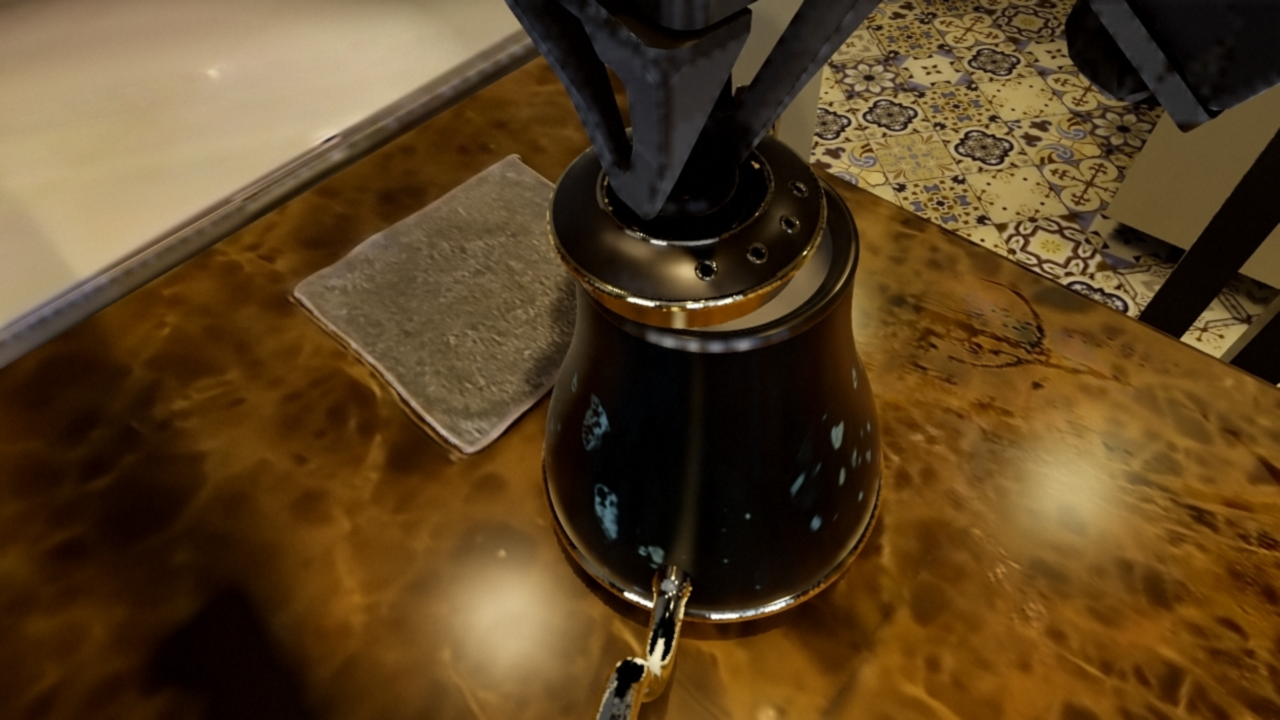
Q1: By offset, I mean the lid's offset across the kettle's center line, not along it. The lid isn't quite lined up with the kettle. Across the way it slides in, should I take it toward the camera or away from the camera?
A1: away
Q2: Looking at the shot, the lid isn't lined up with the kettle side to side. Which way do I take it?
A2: Right
